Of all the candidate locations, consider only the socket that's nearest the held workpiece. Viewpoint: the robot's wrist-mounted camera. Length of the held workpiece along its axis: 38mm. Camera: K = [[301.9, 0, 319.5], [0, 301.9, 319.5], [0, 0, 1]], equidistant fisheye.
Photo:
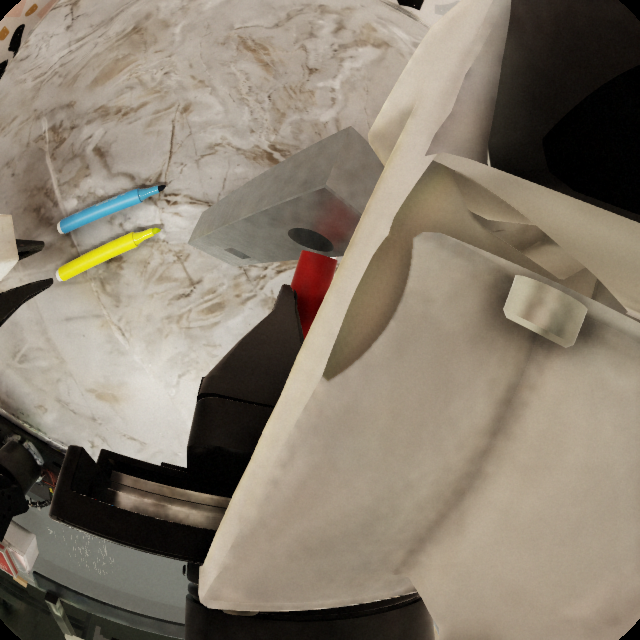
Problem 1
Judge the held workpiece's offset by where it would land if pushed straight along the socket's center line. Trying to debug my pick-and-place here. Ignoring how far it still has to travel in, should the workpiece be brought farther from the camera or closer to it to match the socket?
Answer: Farther
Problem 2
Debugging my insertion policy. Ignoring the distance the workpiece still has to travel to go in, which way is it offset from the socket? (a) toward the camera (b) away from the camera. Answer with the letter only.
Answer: a
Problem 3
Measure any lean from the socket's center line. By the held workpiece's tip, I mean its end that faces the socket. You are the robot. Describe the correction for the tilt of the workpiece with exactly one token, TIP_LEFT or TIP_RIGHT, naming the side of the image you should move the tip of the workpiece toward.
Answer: TIP_RIGHT
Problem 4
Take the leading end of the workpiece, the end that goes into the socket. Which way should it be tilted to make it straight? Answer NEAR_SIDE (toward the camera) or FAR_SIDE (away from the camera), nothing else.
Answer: FAR_SIDE
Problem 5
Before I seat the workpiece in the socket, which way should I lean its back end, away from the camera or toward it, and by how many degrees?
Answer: Toward the camera, by 15 degrees.
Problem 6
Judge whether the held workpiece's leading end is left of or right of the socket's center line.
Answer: Right
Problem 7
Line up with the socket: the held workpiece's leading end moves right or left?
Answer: Left
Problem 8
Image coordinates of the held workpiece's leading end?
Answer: (319, 255)
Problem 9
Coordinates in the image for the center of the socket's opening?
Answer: (310, 240)
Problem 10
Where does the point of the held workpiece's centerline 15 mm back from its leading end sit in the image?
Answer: (309, 290)
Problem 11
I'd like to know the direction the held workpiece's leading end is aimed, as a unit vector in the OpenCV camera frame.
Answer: [0.28, -0.95, -0.14]
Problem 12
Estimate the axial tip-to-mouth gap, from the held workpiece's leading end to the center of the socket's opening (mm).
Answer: 7
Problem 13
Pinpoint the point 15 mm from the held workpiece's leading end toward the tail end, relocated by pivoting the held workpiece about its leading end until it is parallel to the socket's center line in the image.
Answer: (307, 288)
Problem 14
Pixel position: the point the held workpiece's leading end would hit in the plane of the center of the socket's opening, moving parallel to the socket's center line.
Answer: (324, 241)
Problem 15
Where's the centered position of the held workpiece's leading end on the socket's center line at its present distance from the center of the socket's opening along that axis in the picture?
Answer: (305, 253)
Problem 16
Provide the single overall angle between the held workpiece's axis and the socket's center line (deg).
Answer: 16
